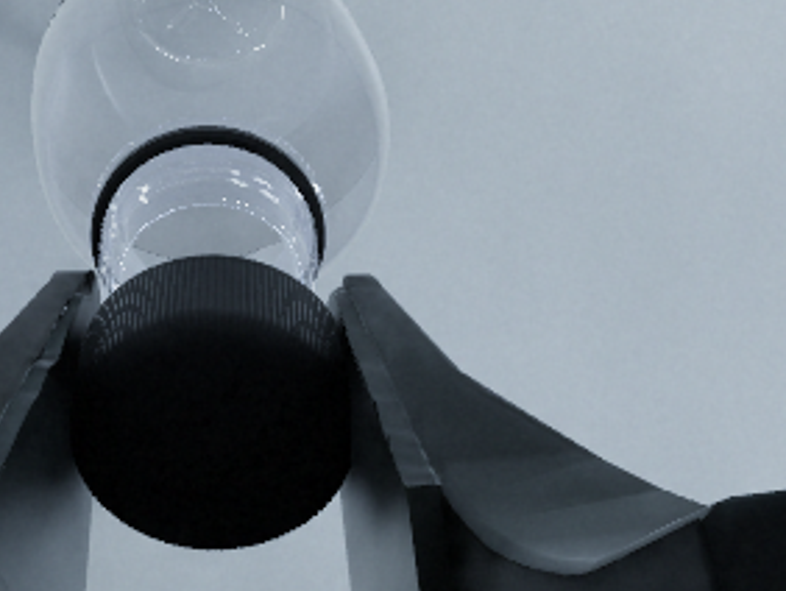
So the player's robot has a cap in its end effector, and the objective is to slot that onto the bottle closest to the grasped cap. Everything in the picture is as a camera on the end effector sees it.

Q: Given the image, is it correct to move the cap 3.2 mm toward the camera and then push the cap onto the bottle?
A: Yes. It's already straight, so go ahead.
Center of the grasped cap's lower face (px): (214,374)
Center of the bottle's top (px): (209,290)
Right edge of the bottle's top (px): (313,288)
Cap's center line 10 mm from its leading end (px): (213,423)
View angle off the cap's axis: 31.0 deg
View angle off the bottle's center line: 27.2 deg
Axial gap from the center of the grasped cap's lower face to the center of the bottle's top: 14.4 mm
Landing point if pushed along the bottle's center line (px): (212,313)
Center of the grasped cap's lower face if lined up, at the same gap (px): (210,349)
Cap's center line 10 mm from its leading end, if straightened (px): (215,423)
